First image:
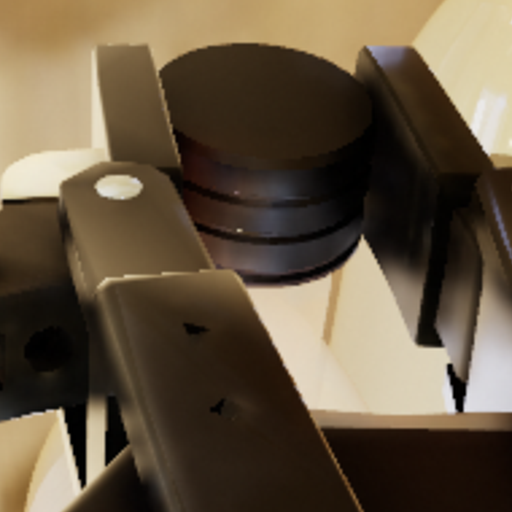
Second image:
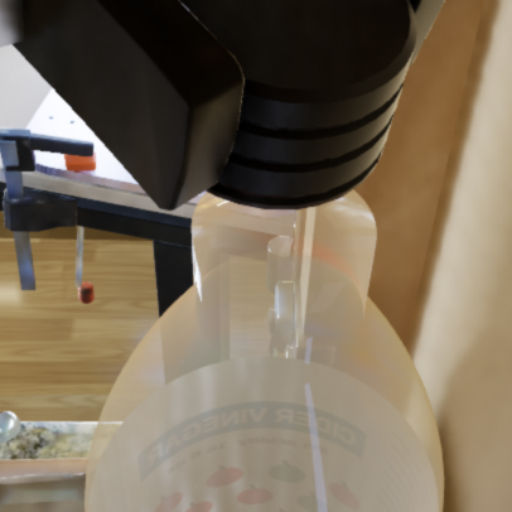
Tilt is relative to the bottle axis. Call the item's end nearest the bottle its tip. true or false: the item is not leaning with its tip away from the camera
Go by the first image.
true

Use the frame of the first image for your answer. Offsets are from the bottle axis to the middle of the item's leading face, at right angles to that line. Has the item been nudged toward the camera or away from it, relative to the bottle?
Toward it

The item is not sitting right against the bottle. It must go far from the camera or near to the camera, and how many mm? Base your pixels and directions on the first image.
Far from the camera, by 5.0 mm.
